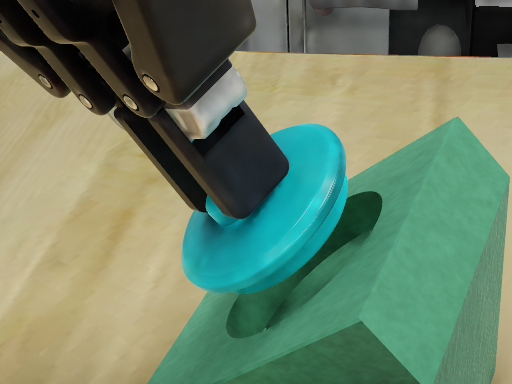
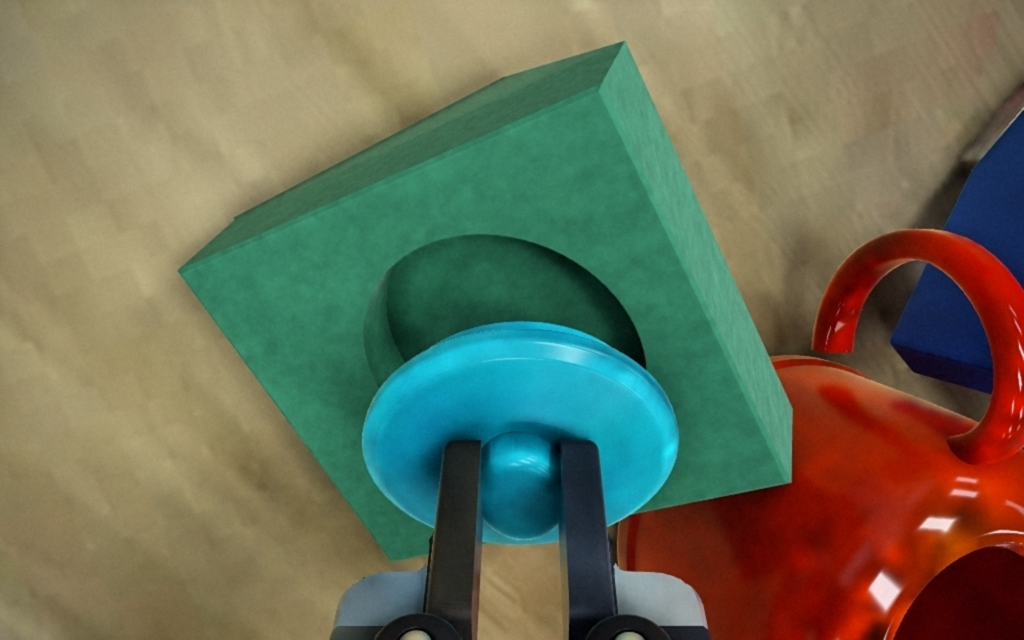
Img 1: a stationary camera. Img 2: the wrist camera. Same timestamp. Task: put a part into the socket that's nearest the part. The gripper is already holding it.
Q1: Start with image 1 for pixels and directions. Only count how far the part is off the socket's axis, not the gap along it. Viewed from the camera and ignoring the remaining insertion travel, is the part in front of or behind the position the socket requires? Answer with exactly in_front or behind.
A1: in_front

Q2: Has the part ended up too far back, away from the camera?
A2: No

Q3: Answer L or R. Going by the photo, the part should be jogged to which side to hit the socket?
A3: L

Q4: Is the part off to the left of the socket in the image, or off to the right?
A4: It's off to the right.

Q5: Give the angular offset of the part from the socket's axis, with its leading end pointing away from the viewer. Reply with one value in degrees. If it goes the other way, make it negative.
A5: 17

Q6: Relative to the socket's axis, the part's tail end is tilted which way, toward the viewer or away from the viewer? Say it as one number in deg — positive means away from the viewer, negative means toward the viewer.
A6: -17

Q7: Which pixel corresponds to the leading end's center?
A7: (280, 224)

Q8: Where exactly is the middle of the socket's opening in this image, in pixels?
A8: (302, 262)

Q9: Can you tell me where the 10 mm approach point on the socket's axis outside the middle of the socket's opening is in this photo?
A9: (279, 238)

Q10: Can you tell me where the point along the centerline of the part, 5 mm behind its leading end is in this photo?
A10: (268, 213)

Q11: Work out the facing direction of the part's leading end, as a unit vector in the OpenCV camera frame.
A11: [0.64, 0.60, 0.48]

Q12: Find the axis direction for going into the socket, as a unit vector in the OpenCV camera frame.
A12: [0.67, 0.72, 0.21]

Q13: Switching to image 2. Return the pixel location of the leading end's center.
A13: (519, 412)

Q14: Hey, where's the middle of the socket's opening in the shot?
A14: (500, 363)

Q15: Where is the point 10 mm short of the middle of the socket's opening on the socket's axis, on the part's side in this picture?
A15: (486, 392)

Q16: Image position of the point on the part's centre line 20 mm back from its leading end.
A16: (519, 498)

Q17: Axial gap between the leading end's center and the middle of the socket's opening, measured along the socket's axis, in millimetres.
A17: 15 mm

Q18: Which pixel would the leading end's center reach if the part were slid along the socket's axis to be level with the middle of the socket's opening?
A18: (537, 367)

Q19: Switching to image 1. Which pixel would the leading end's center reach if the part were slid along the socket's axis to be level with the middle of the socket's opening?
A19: (314, 261)

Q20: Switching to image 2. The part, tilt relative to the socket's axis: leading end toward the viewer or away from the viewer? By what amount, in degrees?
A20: toward, 3°

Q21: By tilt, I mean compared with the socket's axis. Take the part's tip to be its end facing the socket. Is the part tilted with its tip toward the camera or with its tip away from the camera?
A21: It's tilted 3° with its tip toward the camera.
